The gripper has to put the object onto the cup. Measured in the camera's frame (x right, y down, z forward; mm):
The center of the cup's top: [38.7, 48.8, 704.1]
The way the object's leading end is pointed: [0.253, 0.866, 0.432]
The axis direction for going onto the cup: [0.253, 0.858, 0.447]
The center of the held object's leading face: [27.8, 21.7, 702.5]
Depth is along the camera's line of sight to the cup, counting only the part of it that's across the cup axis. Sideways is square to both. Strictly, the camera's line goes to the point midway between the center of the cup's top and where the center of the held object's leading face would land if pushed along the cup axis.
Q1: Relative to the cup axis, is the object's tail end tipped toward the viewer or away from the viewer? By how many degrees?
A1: 1 deg away

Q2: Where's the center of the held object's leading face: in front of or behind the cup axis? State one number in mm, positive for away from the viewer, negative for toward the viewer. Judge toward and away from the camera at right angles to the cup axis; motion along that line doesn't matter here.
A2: 11

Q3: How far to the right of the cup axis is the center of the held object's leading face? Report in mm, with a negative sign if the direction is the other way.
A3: -3
